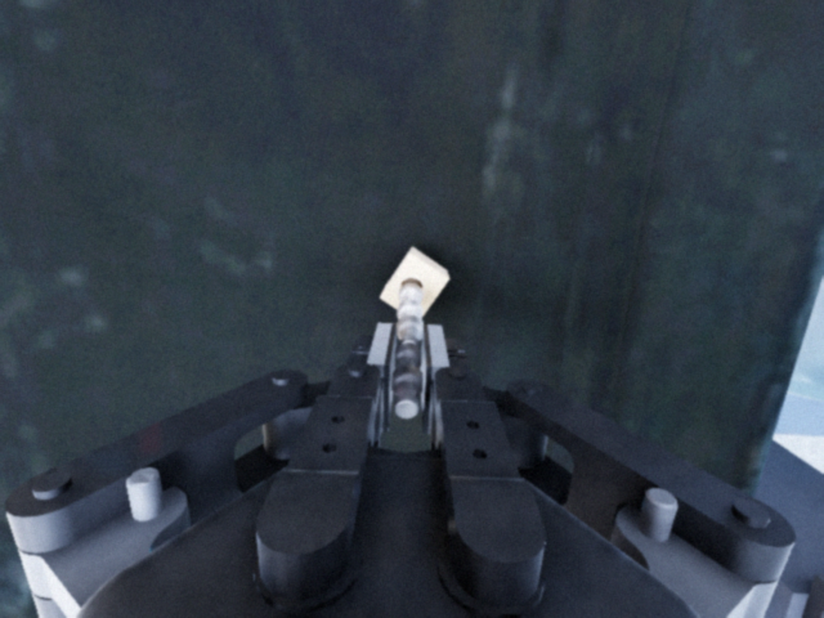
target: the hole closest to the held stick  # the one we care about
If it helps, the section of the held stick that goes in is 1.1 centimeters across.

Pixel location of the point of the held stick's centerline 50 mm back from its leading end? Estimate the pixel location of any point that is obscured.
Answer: (408,355)
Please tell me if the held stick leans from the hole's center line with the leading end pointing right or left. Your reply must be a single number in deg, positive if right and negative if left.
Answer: -1
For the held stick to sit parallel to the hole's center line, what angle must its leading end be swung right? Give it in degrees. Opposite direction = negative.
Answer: 1
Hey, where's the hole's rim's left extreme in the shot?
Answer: (398,290)
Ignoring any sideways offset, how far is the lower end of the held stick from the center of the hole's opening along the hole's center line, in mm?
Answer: Can't tell exactly when looking along the axis: probably 0 to 15 mm. A side view would help.
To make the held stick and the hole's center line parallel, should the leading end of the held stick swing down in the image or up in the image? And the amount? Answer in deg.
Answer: Down, 15 degrees
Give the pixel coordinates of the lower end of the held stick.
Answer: (410,293)
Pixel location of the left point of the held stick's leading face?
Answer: (398,293)
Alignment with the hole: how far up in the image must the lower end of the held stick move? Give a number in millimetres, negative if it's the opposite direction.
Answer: 0.5
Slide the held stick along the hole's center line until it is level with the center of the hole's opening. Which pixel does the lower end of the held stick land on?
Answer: (411,291)
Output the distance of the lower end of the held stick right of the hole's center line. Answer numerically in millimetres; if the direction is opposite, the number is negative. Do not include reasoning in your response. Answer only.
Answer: 0.0
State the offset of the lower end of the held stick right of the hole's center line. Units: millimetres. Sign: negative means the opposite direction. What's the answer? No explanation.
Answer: 0.0
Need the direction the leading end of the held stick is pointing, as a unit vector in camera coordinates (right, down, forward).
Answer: [0.02, -0.48, 0.88]
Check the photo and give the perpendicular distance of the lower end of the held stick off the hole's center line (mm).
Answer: 0.5 mm
